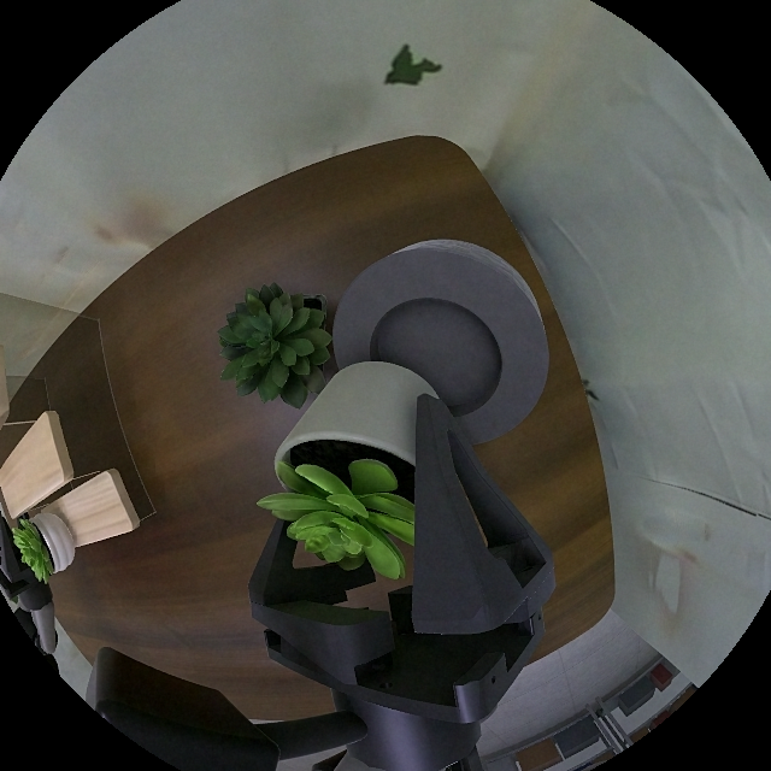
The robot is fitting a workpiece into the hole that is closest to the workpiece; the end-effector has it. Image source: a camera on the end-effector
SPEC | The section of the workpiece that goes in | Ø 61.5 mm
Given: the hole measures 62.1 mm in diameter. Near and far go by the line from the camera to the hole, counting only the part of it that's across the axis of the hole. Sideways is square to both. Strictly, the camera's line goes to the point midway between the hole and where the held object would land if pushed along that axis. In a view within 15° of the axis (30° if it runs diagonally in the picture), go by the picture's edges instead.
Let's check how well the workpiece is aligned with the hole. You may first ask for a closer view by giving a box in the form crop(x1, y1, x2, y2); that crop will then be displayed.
crop(230, 270, 600, 640)
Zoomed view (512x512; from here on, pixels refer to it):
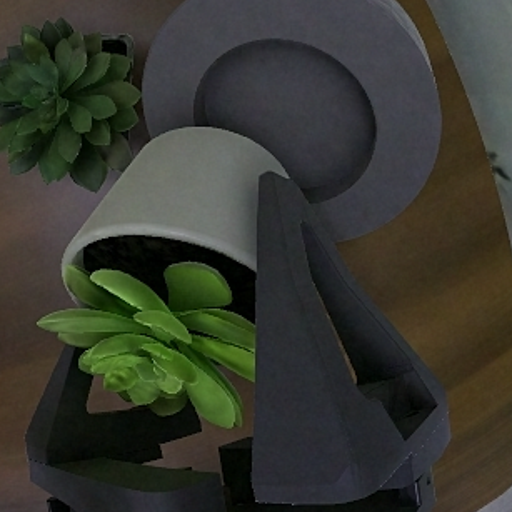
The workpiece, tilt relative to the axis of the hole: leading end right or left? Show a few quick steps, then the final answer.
Leading end at (211, 193)
50 mm back along its center line: (176, 310)
If it were straight, that would be at (147, 298)
The difference has a component of 31.3 px right
At about 3.55 px/mm, that's 31.3 / 3.55 = 8.8 mm
Its back end leans asin(8.8 / 50) = 10° that way, so its leading end points left
=> Left
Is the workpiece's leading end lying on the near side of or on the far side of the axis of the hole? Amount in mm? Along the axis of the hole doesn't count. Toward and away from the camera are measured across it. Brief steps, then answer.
Leading end at (211, 193), hole at (280, 130)
Gap along the axis ≈ 7.8 mm
Pushed straight in, it lands at (219, 180)
Its miss has a component of 73.7 px to the far side
Scale that way ≈ 2.26 px/mm
Offset = 73.7 / 2.26 = 32.6 mm
=> Far side, 32.6 mm
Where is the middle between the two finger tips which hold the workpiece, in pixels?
(184, 220)
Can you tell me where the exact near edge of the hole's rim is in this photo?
(325, 52)
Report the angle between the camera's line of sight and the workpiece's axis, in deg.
44 degrees
